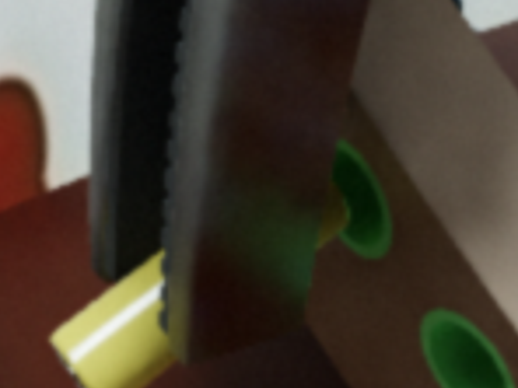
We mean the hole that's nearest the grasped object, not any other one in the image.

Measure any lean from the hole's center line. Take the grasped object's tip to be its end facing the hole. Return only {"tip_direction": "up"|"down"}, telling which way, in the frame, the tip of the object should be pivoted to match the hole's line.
{"tip_direction": "down"}

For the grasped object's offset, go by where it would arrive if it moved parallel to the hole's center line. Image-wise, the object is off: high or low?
High

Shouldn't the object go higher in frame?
No

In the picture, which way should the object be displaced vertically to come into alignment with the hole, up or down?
Down

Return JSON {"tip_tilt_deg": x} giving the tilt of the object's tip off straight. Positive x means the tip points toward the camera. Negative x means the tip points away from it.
{"tip_tilt_deg": 6}

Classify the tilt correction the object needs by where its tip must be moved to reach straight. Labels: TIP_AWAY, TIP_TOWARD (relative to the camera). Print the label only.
TIP_AWAY
